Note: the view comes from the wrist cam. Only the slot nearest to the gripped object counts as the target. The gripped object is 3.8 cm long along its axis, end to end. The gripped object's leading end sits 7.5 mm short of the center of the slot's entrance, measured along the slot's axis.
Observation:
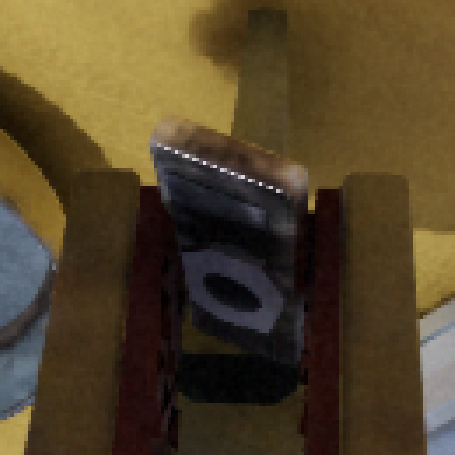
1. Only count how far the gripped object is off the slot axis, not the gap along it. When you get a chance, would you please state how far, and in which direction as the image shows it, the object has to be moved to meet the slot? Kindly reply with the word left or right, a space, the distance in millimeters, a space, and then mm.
left 1.6 mm

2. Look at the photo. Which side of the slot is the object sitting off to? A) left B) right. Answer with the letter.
B

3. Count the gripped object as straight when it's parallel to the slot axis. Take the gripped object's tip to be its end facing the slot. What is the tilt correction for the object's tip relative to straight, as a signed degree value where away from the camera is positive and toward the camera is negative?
-13°

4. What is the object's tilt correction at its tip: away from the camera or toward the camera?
The tip needs 13° toward the camera.

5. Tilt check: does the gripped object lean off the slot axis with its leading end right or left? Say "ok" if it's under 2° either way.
ok

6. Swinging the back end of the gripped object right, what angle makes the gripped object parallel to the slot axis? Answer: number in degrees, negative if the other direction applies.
+1

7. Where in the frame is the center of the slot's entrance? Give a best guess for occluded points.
(235, 378)

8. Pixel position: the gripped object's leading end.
(249, 338)

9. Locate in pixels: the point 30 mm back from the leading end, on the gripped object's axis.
(234, 200)

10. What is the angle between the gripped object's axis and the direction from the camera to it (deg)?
21°

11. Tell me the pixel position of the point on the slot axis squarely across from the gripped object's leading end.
(232, 337)

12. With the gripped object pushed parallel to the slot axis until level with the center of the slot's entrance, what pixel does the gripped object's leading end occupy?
(251, 379)

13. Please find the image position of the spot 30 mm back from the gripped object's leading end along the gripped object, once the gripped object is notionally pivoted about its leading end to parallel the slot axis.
(238, 129)
